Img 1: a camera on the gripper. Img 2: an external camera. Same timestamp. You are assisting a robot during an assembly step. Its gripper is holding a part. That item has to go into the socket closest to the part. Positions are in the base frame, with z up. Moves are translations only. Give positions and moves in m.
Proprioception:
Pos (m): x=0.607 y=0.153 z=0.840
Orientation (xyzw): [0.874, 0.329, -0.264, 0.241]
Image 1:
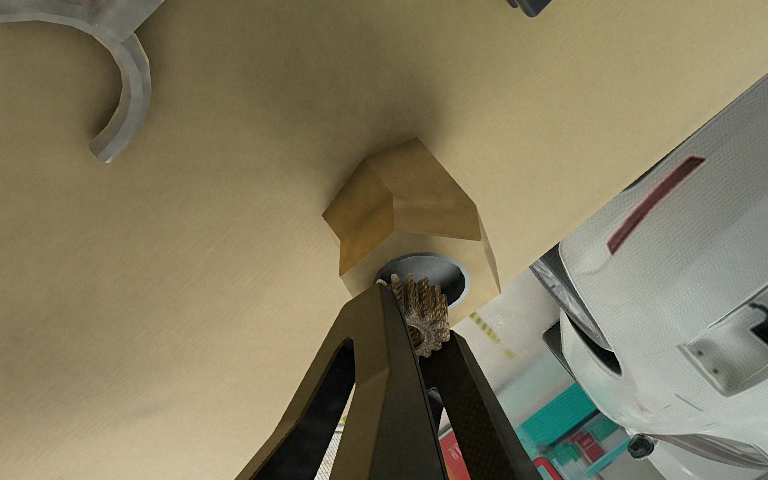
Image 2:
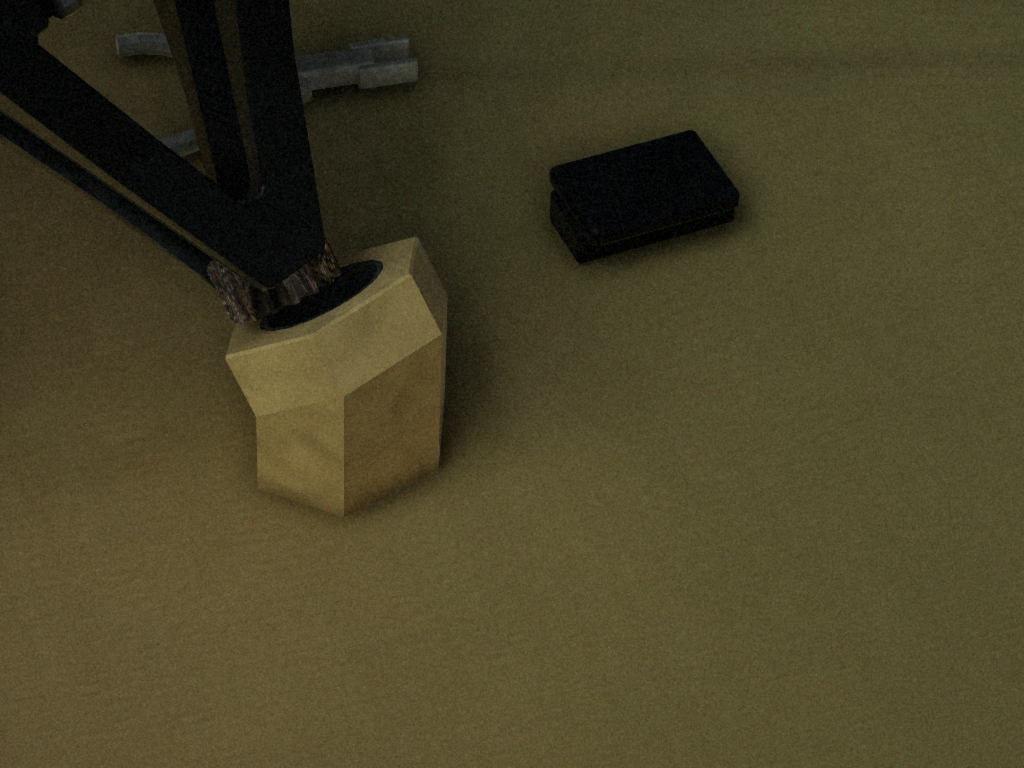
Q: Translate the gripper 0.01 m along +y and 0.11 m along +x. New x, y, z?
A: x=0.717 y=0.163 z=0.840
